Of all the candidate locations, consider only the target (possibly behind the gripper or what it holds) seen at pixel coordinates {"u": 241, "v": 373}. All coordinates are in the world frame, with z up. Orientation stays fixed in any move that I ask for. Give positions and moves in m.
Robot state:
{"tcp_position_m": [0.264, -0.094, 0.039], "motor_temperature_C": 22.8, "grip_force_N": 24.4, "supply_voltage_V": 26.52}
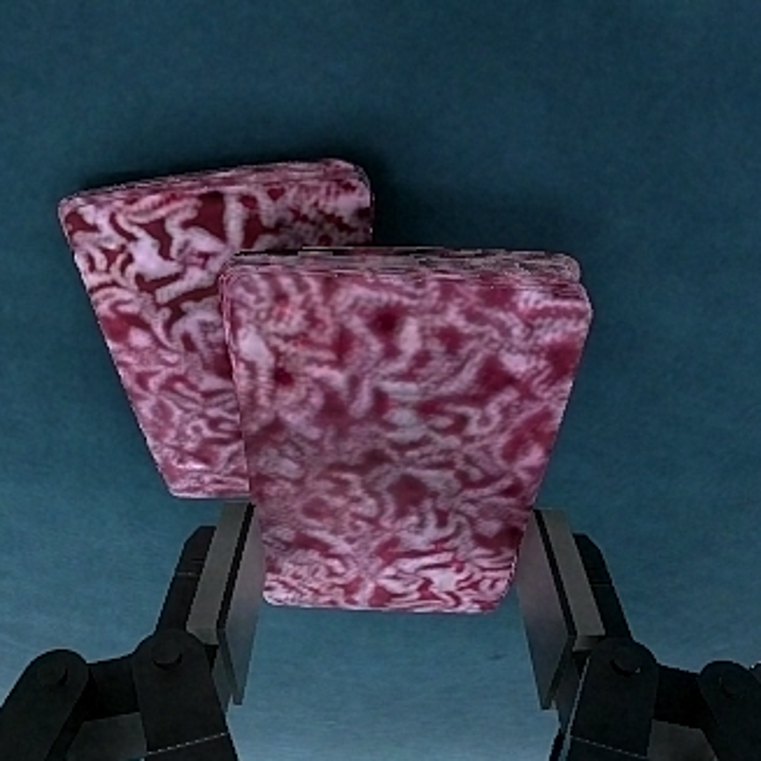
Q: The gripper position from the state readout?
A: [0.264, -0.094, 0.039]

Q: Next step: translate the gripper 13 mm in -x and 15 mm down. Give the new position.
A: [0.251, -0.094, 0.024]

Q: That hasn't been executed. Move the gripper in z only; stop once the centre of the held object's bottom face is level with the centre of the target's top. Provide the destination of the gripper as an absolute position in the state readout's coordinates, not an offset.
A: [0.264, -0.094, 0.020]
